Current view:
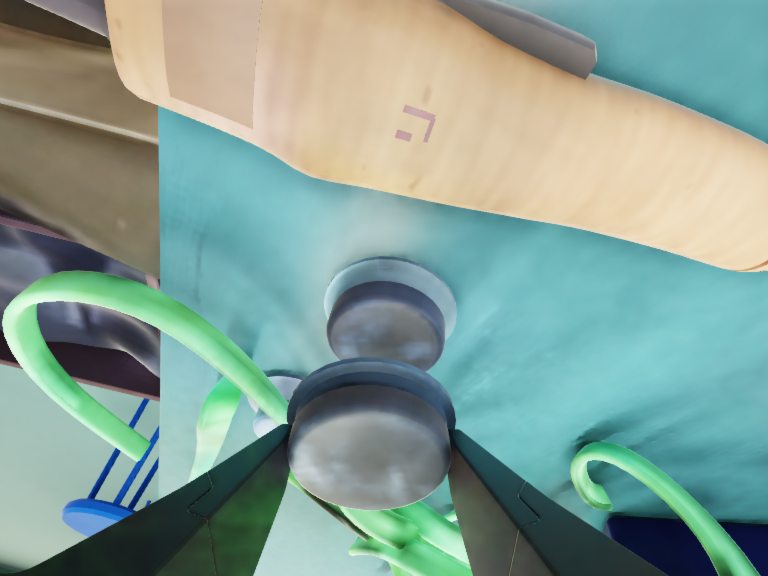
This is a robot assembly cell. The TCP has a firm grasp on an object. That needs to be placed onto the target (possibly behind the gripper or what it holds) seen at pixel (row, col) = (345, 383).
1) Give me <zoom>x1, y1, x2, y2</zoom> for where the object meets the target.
<zoom>200, 220, 500, 520</zoom>
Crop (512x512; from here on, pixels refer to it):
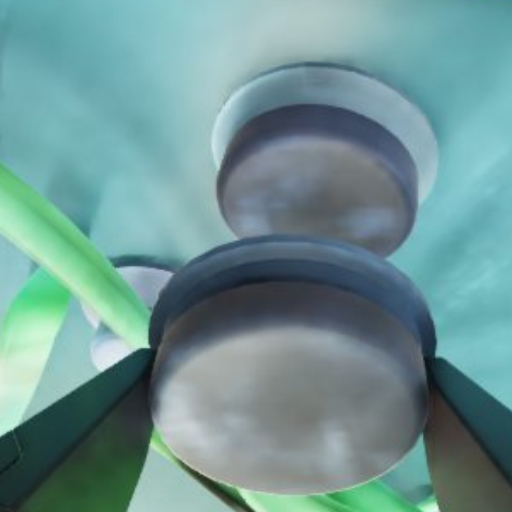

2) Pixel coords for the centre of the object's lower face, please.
(292, 338)

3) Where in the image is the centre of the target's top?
(313, 214)

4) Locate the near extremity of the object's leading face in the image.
(309, 231)

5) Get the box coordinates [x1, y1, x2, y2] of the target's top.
[216, 140, 413, 276]

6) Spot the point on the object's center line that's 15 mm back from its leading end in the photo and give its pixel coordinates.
(288, 405)

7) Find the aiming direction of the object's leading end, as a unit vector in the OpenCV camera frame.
[0.02, -0.53, 0.85]

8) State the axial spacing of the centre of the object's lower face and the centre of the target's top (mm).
29.1 mm

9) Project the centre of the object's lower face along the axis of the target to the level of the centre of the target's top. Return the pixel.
(312, 227)

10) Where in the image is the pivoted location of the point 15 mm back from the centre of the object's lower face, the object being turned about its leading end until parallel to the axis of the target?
(280, 410)

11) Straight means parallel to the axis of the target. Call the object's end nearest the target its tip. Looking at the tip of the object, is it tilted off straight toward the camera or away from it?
Away

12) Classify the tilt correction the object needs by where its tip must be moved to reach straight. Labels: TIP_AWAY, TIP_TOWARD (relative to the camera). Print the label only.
TIP_TOWARD

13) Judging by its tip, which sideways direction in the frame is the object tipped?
Left

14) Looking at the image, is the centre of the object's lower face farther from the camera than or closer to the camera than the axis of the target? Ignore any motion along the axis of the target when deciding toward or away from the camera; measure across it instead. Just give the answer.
Farther
